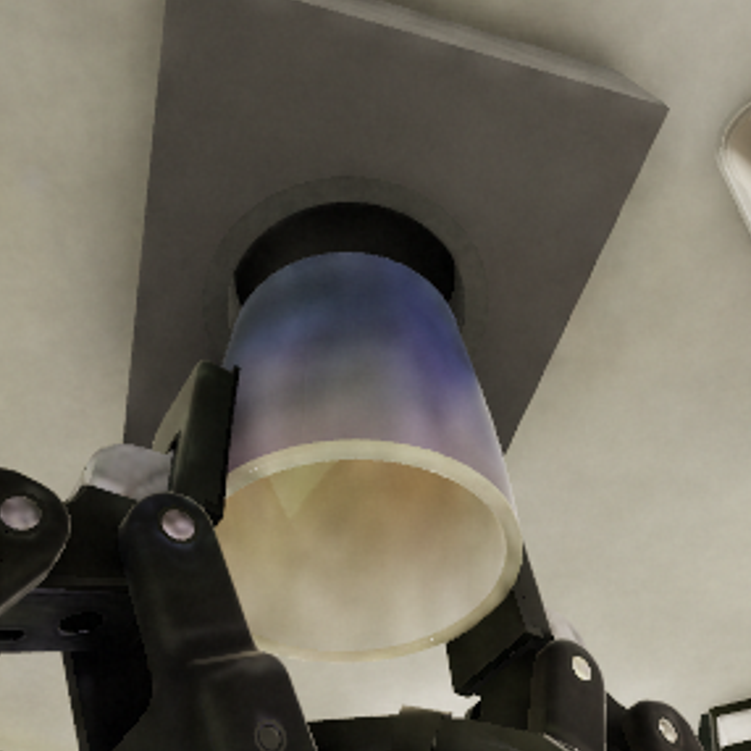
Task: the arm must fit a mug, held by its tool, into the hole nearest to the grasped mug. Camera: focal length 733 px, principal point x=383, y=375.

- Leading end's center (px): x=346, y=345
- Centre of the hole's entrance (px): x=348, y=315
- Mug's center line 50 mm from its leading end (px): x=349, y=501
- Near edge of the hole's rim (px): x=341, y=202
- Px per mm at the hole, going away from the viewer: 3.5
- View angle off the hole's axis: 30 deg
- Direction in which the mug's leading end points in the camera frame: [-0.05, -0.63, 0.78]
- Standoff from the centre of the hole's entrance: 6.3 mm
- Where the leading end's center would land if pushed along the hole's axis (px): x=345, y=332
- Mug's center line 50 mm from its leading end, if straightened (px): x=354, y=488
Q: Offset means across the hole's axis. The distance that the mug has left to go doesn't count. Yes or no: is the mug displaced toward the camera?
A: No
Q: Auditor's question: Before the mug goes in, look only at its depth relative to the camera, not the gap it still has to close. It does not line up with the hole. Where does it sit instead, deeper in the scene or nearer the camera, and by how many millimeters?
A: Deeper in the scene, 4.9 mm
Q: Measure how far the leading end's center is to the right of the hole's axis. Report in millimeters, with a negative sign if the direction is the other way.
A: -0.9
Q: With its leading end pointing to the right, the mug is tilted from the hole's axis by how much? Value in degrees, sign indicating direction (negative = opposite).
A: 1
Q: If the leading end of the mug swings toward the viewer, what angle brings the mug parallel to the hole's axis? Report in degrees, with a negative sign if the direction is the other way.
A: -4
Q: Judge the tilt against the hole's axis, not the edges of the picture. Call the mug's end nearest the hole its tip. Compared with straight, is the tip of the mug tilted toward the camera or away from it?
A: The tip is tilted 4° toward the camera.
